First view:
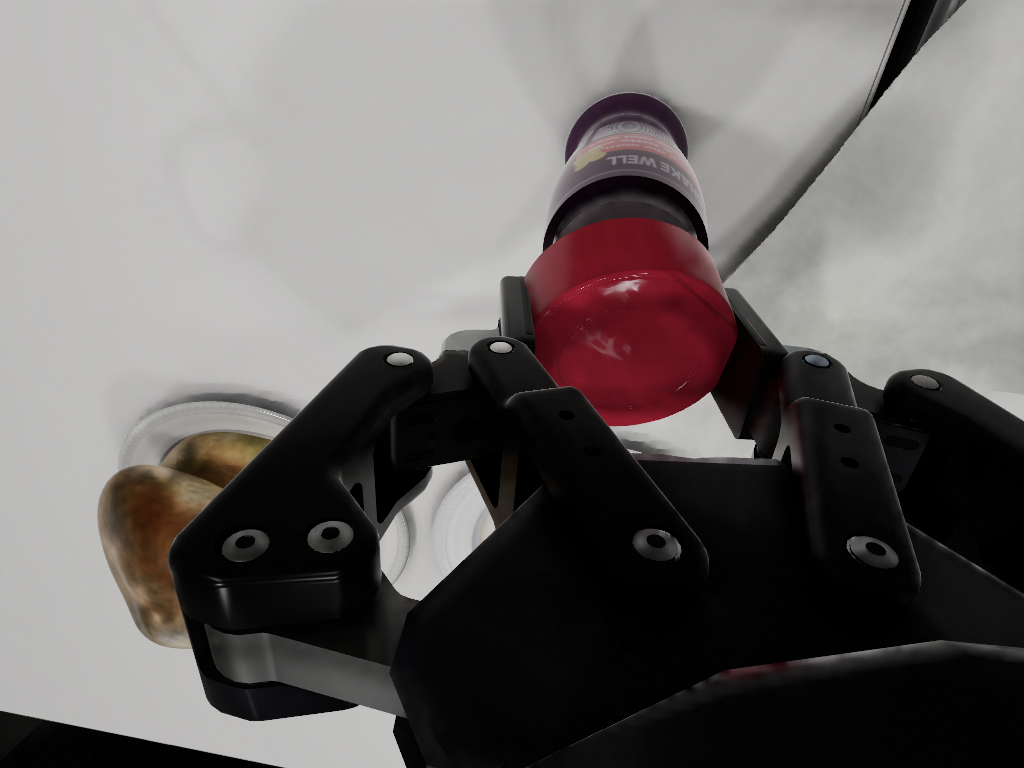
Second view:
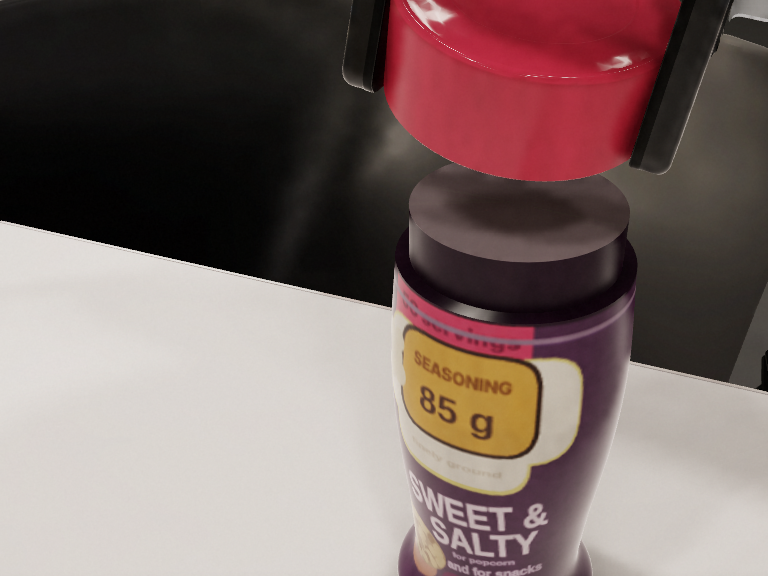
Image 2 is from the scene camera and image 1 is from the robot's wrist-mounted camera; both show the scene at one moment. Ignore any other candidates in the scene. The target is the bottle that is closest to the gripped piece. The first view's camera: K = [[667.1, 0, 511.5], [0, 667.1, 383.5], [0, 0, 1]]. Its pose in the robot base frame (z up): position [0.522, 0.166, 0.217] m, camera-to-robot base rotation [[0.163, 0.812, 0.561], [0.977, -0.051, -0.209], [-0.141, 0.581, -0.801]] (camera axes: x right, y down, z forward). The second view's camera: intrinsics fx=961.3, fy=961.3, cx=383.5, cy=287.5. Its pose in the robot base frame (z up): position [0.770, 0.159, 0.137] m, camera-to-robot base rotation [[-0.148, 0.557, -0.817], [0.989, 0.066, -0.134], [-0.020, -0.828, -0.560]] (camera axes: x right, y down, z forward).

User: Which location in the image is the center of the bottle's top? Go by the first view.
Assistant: [623, 274]
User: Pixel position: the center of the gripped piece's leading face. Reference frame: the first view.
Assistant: [617, 302]
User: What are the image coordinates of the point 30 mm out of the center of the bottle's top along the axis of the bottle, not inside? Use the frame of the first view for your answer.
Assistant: [622, 330]
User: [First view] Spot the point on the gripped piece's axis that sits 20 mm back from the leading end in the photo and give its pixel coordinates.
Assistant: [628, 358]
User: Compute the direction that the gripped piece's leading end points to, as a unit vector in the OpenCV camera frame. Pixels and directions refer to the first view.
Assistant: [-0.02, -0.73, 0.68]
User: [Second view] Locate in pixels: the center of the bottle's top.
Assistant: [518, 203]
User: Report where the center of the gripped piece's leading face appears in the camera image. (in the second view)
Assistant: [518, 93]
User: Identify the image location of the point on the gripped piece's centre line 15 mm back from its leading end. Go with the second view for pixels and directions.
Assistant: [534, 20]
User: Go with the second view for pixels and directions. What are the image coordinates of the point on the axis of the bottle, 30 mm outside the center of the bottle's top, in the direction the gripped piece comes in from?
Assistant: [528, 52]
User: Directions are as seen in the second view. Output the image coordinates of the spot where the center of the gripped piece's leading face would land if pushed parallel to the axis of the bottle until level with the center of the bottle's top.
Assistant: [512, 195]
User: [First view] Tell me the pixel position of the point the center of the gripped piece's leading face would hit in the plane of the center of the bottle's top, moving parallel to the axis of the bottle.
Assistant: [618, 265]
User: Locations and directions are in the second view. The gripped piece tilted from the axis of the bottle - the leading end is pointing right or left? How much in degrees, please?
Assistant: left, 7°
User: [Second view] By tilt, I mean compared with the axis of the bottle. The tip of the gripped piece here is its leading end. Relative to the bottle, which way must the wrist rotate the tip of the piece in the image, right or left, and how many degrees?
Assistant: Right, 7 degrees
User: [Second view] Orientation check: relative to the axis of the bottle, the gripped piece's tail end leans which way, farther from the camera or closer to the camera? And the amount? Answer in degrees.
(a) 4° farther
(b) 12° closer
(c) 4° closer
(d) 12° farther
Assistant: b
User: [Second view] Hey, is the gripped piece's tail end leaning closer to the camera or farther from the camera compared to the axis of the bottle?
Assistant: closer
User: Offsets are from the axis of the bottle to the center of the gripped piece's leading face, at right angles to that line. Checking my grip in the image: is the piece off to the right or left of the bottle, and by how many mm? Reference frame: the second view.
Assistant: Left, 1.2 mm
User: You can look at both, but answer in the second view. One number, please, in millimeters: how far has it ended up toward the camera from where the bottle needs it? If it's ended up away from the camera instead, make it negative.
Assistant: -2.9 mm
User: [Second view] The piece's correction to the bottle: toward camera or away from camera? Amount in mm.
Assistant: Toward camera, 2.9 mm.
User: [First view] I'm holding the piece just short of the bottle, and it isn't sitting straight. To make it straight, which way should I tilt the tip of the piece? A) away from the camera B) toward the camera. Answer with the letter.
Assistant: A
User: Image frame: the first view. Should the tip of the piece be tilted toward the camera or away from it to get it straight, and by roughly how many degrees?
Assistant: Away from the camera, 12°
